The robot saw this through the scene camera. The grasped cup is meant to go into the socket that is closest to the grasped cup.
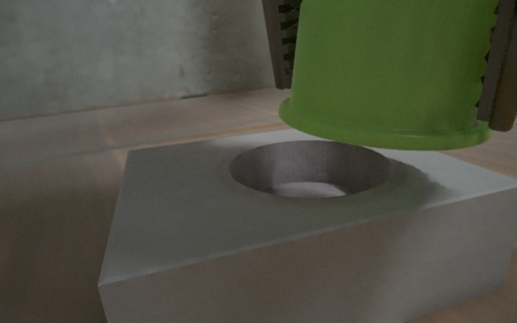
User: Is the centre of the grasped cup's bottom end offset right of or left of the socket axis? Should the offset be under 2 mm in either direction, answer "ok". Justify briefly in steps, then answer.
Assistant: Leading end at (374, 119), socket at (307, 162)
Gap along the axis ≈ 17.8 mm
Pushed straight in, it lands at (370, 182)
Its miss has a component of 62.7 px right
Scale that way ≈ 3.37 px/mm
Offset = 62.7 / 3.37 = 18.6 mm
Answer: Right
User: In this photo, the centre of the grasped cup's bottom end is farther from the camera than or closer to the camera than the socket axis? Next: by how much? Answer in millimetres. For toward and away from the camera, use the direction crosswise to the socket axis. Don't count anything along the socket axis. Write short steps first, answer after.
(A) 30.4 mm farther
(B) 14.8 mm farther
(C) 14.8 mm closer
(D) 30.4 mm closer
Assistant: Leading end at (374, 119), socket at (307, 162)
Gap along the axis ≈ 17.8 mm
Pushed straight in, it lands at (370, 182)
Its miss has a component of 17.9 px closer to the camera
Scale that way ≈ 1.21 px/mm
Offset = 17.9 / 1.21 = 14.8 mm
Answer: C
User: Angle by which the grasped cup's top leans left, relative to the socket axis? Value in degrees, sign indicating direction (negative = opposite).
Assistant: -4
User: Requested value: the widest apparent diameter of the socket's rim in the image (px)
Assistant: 165
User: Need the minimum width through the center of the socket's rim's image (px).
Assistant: 57
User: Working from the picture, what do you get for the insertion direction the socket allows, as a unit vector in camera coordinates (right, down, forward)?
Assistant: [0.05, 0.94, 0.34]
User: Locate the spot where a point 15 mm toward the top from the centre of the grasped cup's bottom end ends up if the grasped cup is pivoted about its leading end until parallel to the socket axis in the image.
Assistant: (379, 58)
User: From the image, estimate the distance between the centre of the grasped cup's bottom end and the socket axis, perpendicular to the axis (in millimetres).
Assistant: 23.8
